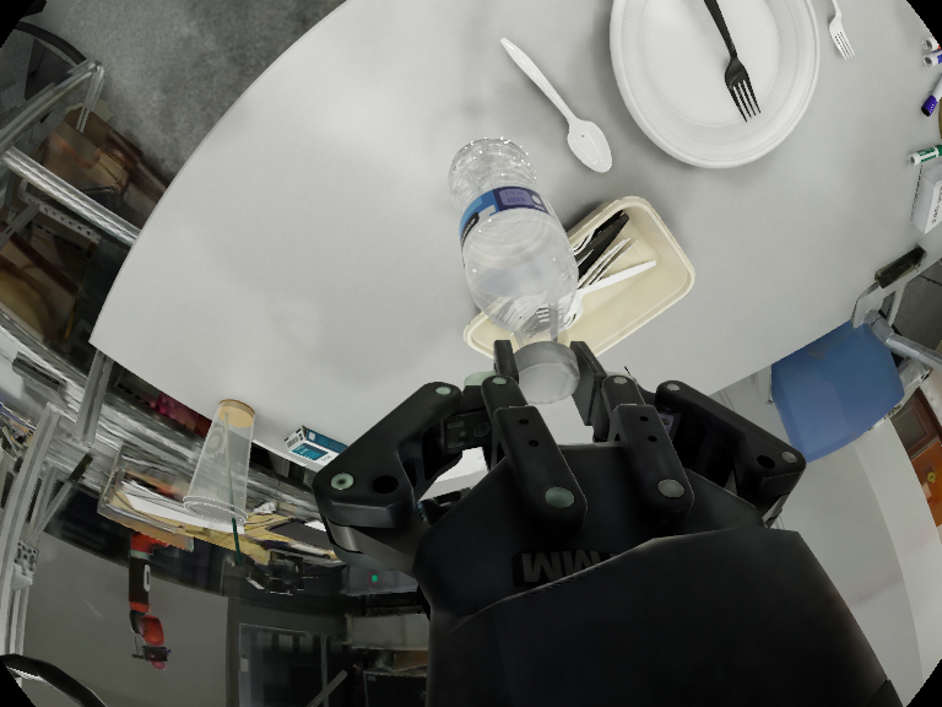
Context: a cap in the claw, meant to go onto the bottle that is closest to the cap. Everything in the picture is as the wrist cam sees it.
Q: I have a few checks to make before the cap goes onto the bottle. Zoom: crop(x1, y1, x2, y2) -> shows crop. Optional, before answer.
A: crop(460, 260, 600, 400)
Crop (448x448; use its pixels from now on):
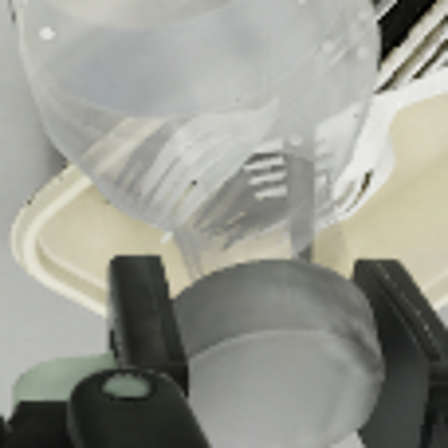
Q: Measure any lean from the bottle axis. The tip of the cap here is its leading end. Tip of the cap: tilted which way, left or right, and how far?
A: 5.1° to the right
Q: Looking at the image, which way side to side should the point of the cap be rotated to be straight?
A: Left
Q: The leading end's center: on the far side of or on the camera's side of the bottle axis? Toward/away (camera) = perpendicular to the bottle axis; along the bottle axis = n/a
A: camera's side
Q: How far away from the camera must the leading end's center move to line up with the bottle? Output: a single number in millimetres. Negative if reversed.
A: 3
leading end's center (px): [262, 329]
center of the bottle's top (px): [266, 258]
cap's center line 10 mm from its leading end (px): [271, 390]
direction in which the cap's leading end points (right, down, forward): [0.00, -0.76, 0.65]
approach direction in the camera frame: [-0.10, -0.76, 0.65]
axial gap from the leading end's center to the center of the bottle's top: 15 mm
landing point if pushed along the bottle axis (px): [240, 249]
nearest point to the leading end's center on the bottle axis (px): [289, 337]
